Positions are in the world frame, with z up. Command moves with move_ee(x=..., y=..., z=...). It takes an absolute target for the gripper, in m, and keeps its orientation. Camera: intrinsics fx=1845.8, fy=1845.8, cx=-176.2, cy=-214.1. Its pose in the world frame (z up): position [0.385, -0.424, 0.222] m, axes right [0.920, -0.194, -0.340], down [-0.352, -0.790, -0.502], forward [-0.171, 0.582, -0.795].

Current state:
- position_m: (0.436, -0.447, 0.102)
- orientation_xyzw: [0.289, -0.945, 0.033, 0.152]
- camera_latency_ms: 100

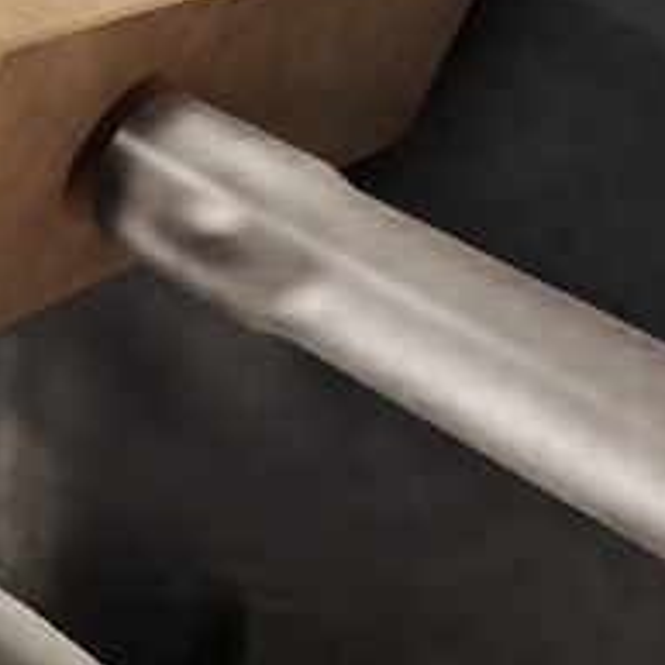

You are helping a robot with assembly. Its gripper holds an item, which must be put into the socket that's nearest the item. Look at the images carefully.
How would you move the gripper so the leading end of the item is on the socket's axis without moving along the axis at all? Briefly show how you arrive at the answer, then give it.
Now at (0.436, -0.447, 0.102)
Move by (0.000, 0.000, -0.001)
x: 0.436 + 0.000 = 0.436
y: -0.447 + 0.000 = -0.447
z: 0.102 - 0.001 = 0.101
=> move_ee(x=0.436, y=-0.447, z=0.101)
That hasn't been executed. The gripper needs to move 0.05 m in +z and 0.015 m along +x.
move_ee(x=0.451, y=-0.447, z=0.152)
